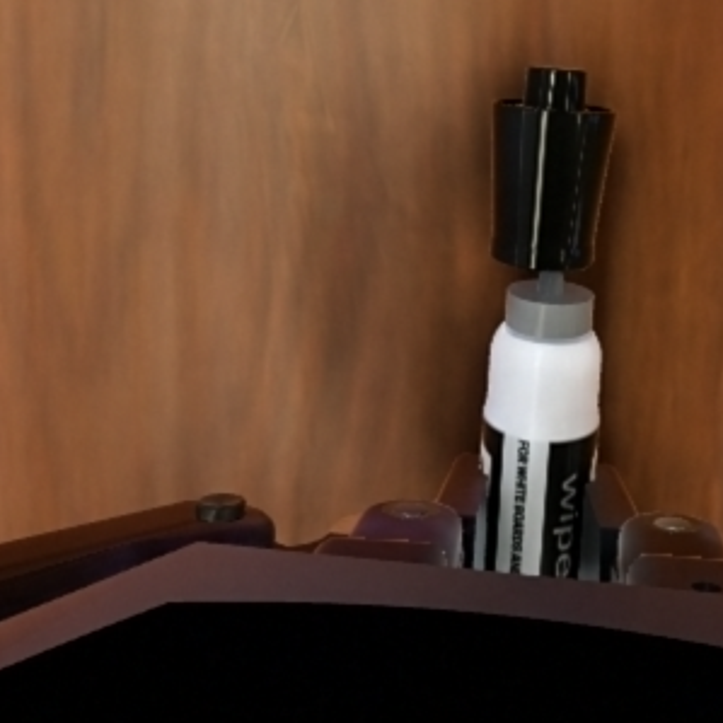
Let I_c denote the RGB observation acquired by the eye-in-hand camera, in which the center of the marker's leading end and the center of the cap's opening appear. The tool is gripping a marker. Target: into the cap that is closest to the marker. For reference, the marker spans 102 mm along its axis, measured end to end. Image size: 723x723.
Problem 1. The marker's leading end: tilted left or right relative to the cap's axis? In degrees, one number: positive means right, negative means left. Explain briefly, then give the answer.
Leading end at [552, 267]
30 mm back along its center line: [538, 459]
If it were straight, that would be at [535, 459]
The difference has a component of 3.0 px right
At about 6.58 px/mm, that's 3.0 / 6.58 = 0.5 mm
Its rear end leans asin(0.5 / 30) = 1° that way, so its leading end points left
=> -1
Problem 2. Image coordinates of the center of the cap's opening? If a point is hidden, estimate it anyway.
[541, 257]
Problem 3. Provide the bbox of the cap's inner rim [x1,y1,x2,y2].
[493, 246, 587, 271]
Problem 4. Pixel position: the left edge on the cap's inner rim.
[493, 253]
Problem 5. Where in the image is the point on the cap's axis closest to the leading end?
[540, 265]
